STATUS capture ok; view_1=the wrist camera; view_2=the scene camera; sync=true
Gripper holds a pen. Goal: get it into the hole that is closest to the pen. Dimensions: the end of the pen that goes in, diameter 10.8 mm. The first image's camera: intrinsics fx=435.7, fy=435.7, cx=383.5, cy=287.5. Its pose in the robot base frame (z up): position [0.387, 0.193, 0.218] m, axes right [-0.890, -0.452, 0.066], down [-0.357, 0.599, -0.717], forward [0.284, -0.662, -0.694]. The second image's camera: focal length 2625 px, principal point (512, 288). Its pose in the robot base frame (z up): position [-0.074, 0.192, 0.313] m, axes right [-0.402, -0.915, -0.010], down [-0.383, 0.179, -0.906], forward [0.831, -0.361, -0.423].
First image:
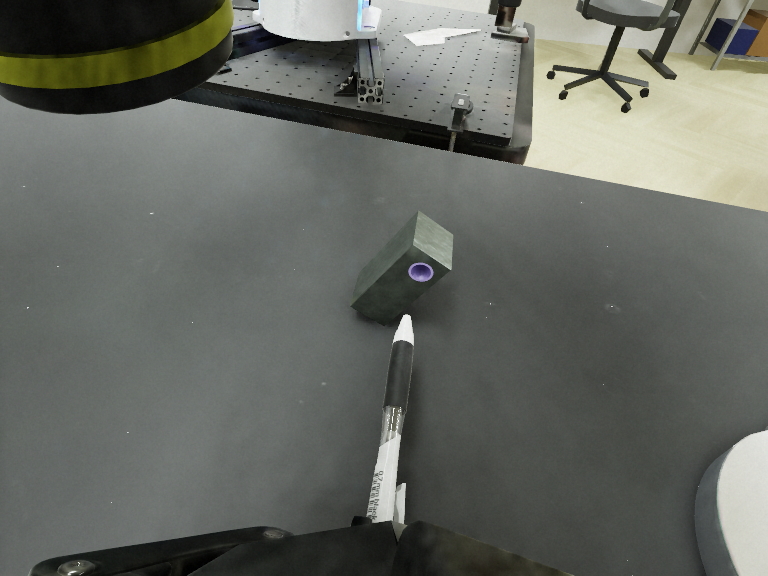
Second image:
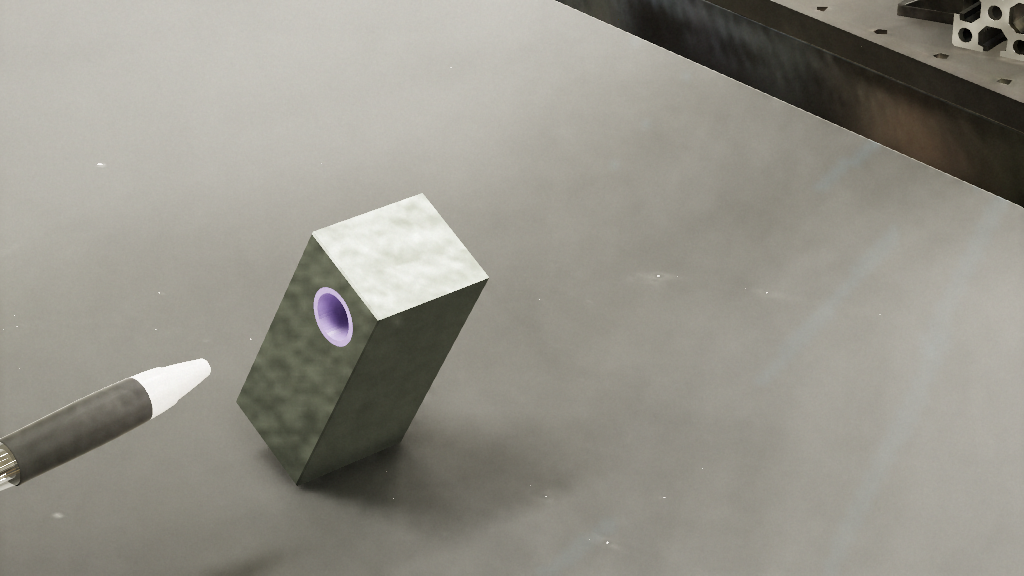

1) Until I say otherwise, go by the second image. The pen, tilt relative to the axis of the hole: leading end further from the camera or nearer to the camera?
nearer
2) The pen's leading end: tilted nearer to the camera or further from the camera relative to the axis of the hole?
nearer
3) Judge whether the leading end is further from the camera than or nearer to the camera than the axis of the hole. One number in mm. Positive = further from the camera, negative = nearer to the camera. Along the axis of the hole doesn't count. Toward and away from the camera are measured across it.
5
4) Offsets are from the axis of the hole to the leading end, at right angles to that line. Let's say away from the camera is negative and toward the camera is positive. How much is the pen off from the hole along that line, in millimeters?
-5 mm
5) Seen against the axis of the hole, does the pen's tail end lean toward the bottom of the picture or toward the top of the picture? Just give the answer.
down
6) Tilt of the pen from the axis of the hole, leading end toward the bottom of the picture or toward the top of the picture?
up
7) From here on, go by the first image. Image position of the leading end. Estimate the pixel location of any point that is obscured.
(406, 316)
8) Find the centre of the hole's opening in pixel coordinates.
(420, 272)
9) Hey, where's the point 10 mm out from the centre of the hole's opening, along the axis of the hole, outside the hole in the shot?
(419, 284)
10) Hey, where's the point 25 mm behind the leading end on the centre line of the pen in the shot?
(401, 357)
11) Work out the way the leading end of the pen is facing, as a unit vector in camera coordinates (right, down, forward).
[0.14, -0.74, 0.66]
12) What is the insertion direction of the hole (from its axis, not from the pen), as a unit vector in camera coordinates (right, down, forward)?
[0.15, -0.68, 0.72]
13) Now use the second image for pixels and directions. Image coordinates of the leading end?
(205, 366)
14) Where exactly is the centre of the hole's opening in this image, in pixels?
(333, 317)
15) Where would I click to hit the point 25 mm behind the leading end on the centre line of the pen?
(114, 410)
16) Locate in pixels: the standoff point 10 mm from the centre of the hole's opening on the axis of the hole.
(298, 330)
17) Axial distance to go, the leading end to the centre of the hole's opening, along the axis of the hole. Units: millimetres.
33 mm
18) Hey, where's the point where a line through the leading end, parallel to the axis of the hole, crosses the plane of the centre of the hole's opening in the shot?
(322, 322)
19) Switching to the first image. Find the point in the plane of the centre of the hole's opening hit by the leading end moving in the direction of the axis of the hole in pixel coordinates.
(413, 274)
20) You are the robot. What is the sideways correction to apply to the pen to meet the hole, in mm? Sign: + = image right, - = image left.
+4 mm
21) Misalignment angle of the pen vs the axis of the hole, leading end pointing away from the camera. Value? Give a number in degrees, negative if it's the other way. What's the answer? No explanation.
-5
